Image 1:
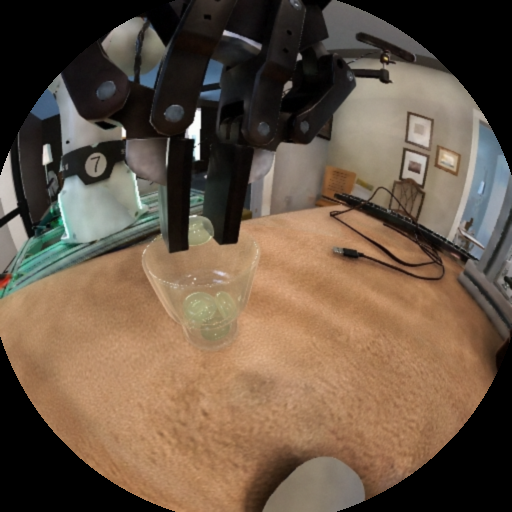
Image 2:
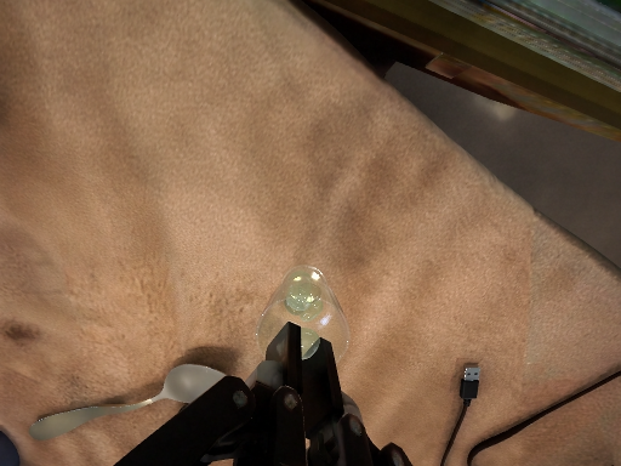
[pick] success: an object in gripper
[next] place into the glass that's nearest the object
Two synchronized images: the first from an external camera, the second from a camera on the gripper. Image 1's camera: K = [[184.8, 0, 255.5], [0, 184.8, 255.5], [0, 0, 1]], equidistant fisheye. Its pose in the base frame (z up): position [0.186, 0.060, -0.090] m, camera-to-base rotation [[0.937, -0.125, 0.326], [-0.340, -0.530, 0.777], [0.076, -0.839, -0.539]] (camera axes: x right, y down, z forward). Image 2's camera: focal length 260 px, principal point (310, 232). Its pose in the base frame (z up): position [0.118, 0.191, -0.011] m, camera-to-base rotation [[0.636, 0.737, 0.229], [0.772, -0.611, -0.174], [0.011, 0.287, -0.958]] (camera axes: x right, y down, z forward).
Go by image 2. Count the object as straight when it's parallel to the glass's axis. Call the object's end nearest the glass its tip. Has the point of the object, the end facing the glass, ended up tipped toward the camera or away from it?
Toward the camera
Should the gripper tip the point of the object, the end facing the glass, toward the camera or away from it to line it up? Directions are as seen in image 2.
Away from it
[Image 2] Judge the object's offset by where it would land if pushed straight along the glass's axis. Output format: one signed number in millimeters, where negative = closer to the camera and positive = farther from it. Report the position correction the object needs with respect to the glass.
2.4
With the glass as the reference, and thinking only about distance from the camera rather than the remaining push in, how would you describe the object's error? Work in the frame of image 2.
Closer to the camera than the target
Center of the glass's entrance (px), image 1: (200, 246)
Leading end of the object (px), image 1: (194, 237)
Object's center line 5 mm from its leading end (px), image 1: (193, 226)
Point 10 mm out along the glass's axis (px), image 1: (198, 225)
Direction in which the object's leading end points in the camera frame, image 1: [-0.12, 0.84, 0.53]
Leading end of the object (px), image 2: (301, 338)
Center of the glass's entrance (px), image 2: (302, 337)
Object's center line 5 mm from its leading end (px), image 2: (301, 345)
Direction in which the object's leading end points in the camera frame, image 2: [-0.03, -0.33, 0.94]
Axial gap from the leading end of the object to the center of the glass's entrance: 4.1 mm
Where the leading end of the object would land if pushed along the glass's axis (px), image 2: (302, 333)
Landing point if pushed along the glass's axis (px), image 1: (195, 246)
